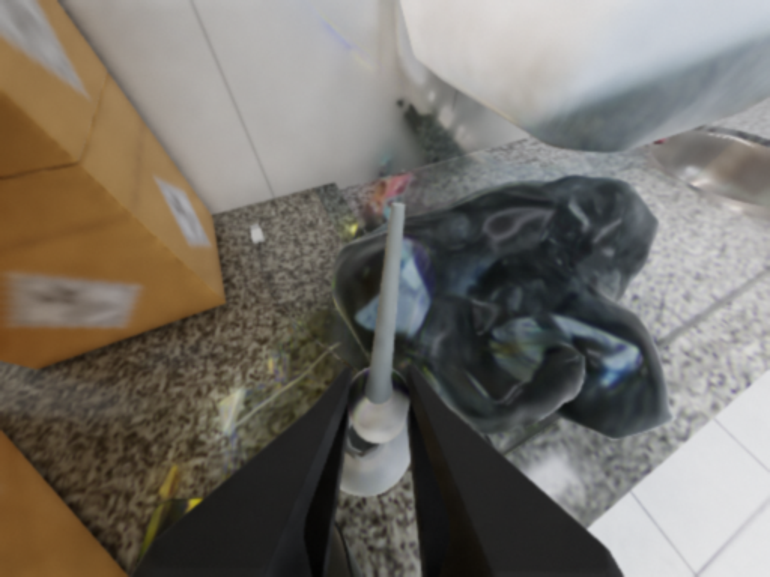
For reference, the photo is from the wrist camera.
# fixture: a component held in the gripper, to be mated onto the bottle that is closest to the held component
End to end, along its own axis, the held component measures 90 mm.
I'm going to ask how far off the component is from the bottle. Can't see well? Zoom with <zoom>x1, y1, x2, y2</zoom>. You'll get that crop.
<zoom>260, 280, 470, 490</zoom>
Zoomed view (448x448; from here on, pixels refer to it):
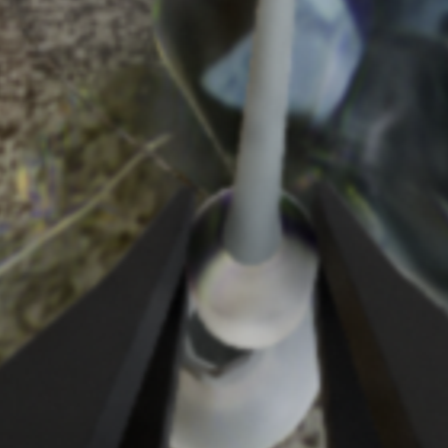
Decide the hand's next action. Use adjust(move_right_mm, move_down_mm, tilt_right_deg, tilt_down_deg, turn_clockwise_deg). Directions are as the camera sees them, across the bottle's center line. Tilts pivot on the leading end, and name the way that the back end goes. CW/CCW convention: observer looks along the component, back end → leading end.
adjust(-7.8, 7.3, 0, 11, 0)
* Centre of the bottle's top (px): x=216, y=324
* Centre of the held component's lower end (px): x=251, y=280
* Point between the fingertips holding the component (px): x=253, y=207
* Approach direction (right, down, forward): [-0.01, 0.54, 0.84]
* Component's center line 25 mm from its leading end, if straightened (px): x=250, y=261
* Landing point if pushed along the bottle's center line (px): x=252, y=287
